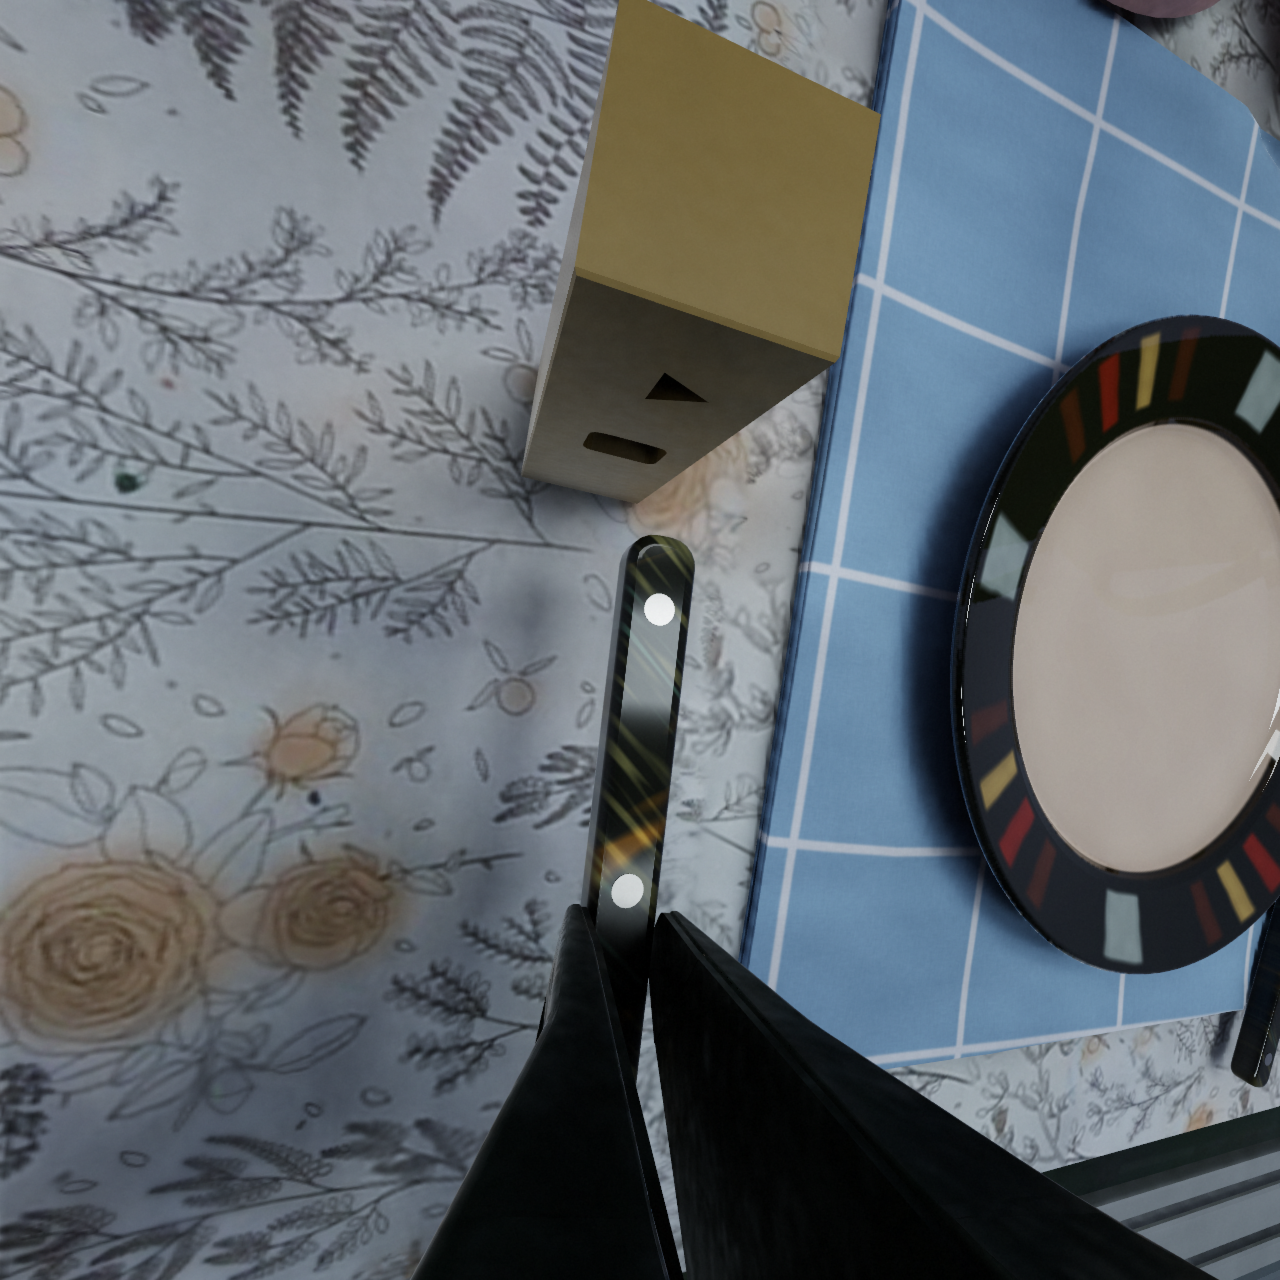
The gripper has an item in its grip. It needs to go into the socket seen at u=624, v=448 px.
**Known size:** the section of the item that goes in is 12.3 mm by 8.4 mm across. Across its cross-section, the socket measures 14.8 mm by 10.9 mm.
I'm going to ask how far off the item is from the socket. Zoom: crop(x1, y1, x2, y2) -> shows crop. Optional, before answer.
crop(440, 290, 1000, 850)
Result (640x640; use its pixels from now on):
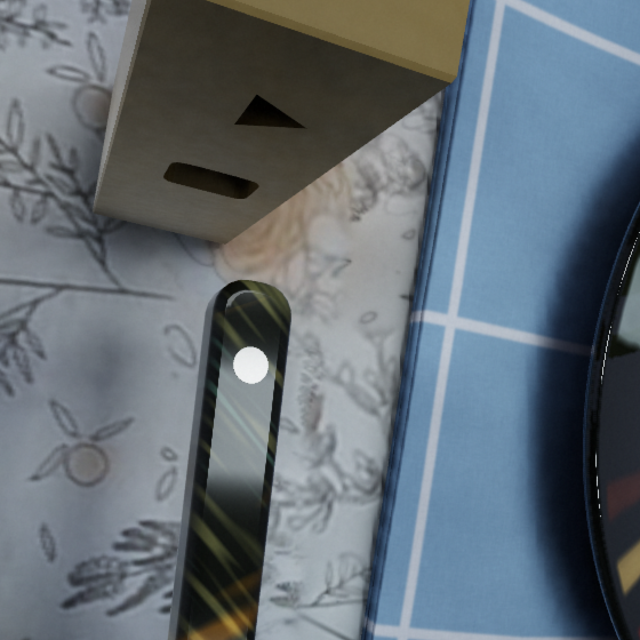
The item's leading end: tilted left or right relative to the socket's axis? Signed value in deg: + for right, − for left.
-3
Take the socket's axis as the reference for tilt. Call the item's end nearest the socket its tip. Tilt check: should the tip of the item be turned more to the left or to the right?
right
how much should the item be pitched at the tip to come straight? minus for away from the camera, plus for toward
+5°
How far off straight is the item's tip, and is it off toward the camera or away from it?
5°, away from the camera
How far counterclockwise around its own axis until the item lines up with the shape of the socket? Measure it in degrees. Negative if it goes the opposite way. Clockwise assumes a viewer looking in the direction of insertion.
1
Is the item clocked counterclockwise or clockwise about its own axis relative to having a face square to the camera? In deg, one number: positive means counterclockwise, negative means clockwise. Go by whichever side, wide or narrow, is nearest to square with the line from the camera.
-18
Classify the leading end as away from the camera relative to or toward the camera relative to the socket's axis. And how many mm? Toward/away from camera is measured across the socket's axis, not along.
toward, 7 mm
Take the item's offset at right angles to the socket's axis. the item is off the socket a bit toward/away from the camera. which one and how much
toward, 7 mm
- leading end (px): (251, 285)
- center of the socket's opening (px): (210, 181)
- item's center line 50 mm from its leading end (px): (213, 613)
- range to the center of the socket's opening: 11.2 cm
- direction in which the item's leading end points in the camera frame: [0.11, -0.99, 0.09]
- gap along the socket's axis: 17 mm
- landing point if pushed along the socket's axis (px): (269, 177)
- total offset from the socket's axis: 11 mm
